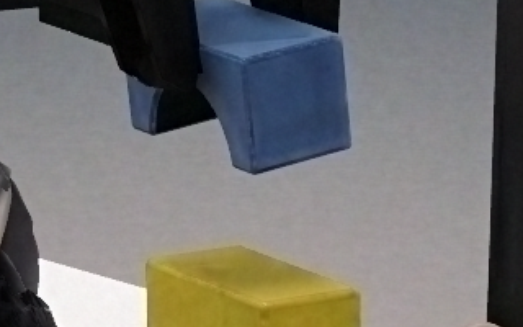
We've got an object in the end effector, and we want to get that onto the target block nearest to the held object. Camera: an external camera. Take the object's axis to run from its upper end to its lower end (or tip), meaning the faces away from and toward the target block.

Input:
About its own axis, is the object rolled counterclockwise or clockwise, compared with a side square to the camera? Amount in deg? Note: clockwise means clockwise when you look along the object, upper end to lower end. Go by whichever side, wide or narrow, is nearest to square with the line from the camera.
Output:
30° counterclockwise

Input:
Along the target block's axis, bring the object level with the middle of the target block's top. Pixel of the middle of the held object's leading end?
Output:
[241, 265]

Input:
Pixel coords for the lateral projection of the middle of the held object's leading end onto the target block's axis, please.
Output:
[249, 144]

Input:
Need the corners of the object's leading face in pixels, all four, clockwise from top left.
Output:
[130, 129], [227, 103], [354, 149], [253, 177]

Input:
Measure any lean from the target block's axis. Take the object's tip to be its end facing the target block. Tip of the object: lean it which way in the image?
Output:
Left

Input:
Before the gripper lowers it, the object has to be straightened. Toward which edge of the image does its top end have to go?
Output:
Right

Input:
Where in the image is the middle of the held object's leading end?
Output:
[240, 138]

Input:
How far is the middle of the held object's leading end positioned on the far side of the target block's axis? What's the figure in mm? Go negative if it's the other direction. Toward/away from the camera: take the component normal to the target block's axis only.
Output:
7

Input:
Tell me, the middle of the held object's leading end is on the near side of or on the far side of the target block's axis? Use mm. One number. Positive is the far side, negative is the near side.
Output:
7

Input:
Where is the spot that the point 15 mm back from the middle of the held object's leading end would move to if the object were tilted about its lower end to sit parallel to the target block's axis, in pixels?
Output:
[239, 79]

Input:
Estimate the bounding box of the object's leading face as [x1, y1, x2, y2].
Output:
[130, 103, 354, 177]

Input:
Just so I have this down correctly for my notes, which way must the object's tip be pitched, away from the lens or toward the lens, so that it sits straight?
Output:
Toward

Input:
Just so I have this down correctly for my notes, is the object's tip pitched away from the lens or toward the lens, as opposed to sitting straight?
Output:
Away

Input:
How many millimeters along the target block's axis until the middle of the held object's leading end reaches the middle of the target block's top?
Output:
33 mm

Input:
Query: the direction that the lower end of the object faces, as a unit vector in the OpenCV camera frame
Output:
[0.10, 0.93, 0.36]

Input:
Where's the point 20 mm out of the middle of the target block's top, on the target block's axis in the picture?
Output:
[250, 194]
